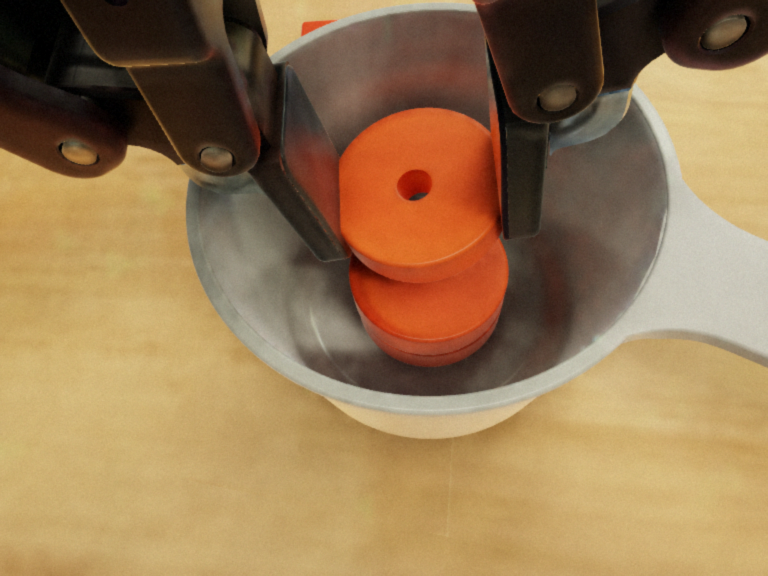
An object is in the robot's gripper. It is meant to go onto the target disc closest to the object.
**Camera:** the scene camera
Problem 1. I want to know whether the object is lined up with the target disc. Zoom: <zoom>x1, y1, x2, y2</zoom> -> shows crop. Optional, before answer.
<zoom>240, 130, 560, 450</zoom>
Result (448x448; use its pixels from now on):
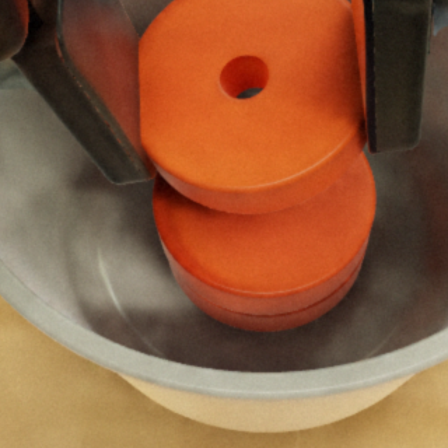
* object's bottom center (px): (256, 105)
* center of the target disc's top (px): (262, 190)
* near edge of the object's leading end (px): (259, 215)
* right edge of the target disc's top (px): (377, 188)
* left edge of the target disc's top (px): (150, 193)
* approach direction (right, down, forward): [0.08, 0.42, 0.90]
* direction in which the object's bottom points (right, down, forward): [0.22, 0.34, 0.92]

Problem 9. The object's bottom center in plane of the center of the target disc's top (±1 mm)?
no
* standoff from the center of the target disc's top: 11.8 mm
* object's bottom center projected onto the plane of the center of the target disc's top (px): (257, 143)
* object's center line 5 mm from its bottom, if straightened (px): (256, 87)

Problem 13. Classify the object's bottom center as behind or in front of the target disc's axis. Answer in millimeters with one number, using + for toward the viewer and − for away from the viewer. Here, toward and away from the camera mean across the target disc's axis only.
-9.2

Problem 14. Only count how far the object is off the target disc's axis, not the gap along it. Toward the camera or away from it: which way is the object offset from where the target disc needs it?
Away

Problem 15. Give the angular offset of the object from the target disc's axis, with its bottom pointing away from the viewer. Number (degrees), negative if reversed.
5

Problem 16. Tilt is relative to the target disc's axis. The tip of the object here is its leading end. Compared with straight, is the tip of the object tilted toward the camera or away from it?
The tip is tilted 5° away from the camera.

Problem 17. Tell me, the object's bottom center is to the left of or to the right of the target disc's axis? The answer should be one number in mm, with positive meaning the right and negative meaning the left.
-0.8

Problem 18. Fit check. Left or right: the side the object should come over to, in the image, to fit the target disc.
Right

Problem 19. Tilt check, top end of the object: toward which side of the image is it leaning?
Left

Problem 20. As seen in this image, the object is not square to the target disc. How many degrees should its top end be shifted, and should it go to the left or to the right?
8 degrees, to the right
